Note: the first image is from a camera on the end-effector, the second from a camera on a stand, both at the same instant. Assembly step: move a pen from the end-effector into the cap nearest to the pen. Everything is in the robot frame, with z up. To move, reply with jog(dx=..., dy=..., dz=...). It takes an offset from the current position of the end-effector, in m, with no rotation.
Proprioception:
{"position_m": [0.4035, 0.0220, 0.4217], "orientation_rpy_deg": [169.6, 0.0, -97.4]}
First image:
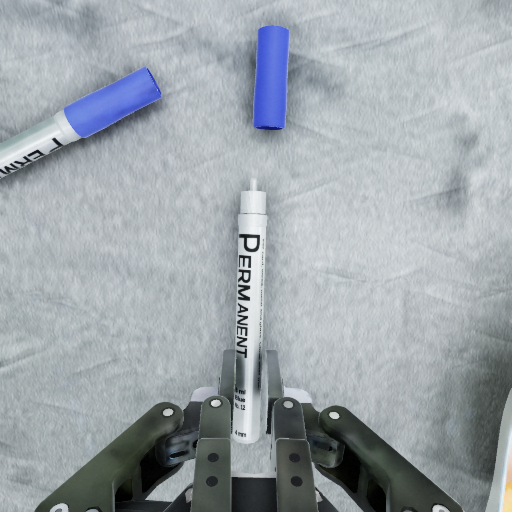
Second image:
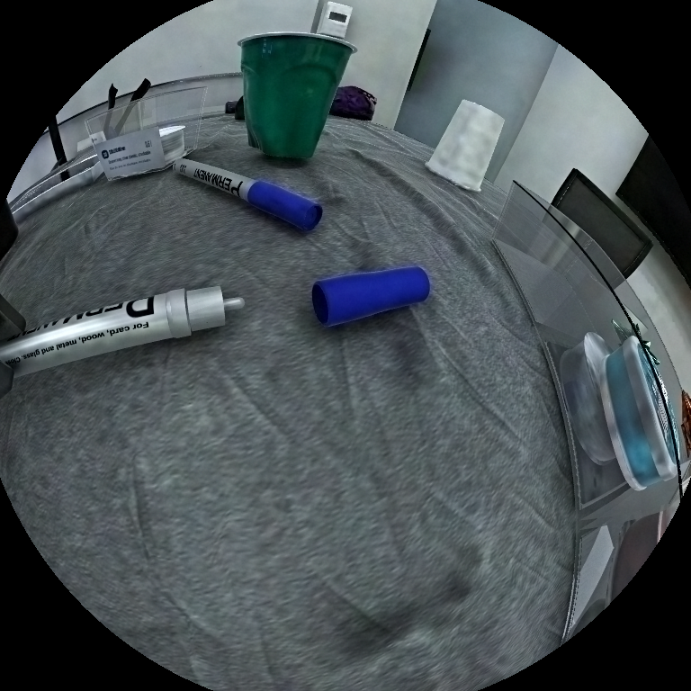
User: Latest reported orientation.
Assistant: [169.6, 0.0, -97.4]
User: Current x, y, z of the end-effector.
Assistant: [0.4035, 0.0220, 0.4217]
